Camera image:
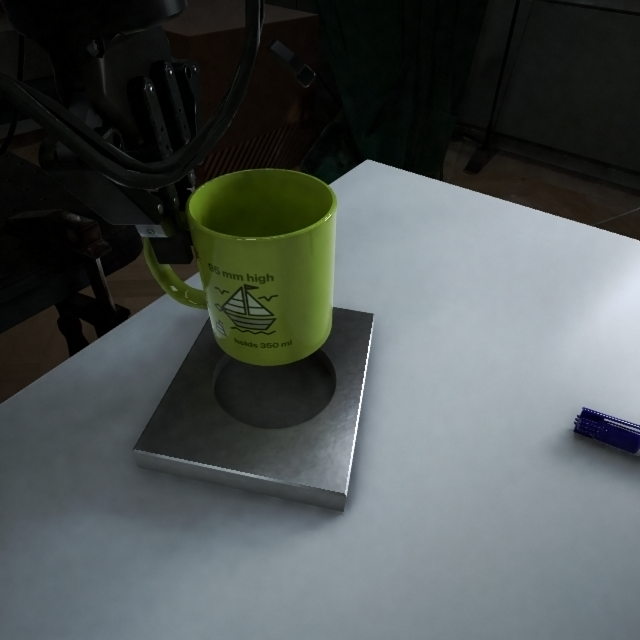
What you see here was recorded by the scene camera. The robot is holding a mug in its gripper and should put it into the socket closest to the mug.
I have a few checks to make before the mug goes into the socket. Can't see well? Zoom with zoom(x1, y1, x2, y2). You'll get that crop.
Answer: zoom(130, 130, 490, 490)
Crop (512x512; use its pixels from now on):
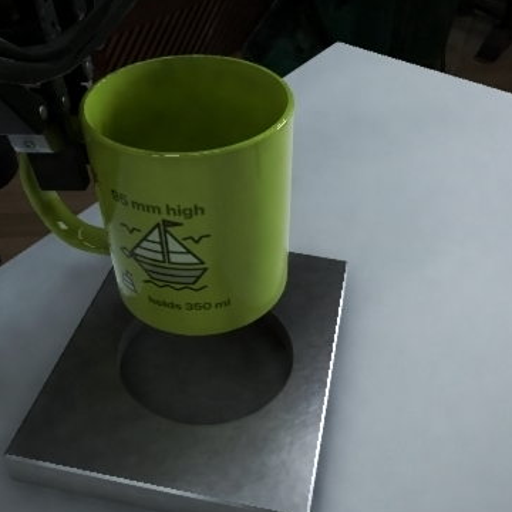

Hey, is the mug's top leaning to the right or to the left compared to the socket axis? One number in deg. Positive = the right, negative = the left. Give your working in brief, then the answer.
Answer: Lower end at (203, 274)
50 mm back along its center line: (195, 191)
If it were straight, that would be at (202, 191)
The difference has a component of 6.7 px to the left
At about 2.25 px/mm, that's 6.7 / 2.25 = 3.0 mm
Its top leans asin(3.0 / 50) = 3° that way, so its lower end points to the right
Answer: -3

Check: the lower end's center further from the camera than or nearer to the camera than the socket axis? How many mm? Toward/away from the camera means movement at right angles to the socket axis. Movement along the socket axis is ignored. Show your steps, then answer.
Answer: Lower end at (203, 274), socket at (206, 351)
Gap along the axis ≈ 24.4 mm
Pushed straight in, it lands at (204, 308)
Its miss has a component of 42.8 px further from the camera
Scale that way ≈ 1.45 px/mm
Offset = 42.8 / 1.45 = 29.5 mm
Answer: Further, 29.5 mm
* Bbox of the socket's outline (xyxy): [117, 290, 293, 425]
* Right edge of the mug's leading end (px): (286, 269)
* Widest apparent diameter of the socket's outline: 177 px
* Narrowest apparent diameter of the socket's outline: 134 px
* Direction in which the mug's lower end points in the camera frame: [0.00, 0.74, 0.67]
